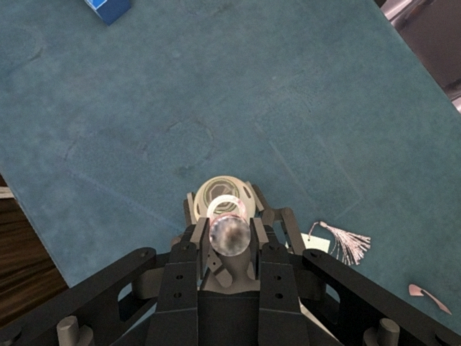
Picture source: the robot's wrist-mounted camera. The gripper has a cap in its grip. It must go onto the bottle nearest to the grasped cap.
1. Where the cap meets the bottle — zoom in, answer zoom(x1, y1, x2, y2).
zoom(180, 190, 280, 290)
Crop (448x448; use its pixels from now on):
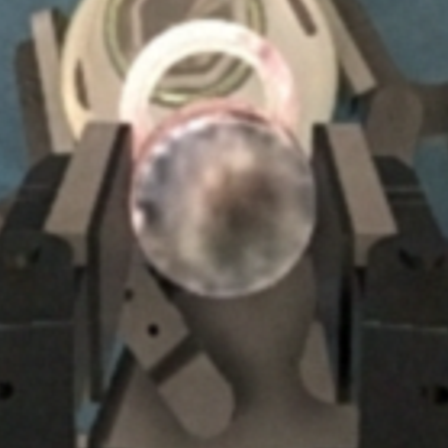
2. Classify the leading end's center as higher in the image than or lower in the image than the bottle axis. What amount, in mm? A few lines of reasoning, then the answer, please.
Leading end at (221, 189), bottle at (211, 116)
Gap along the axis ≈ 10.6 mm
Pushed straight on, it lands at (221, 177)
Its miss has a component of 60.6 px down in the image
Scale that way ≈ 6.14 px/mm
Offset = 60.6 / 6.14 = 9.9 mm
So: Lower, 9.9 mm
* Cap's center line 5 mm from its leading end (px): (220, 198)
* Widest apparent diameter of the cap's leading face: 184 px
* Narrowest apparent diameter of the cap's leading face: 181 px
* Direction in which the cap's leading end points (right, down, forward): [0.01, 0.00, 1.00]
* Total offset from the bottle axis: 10.0 mm
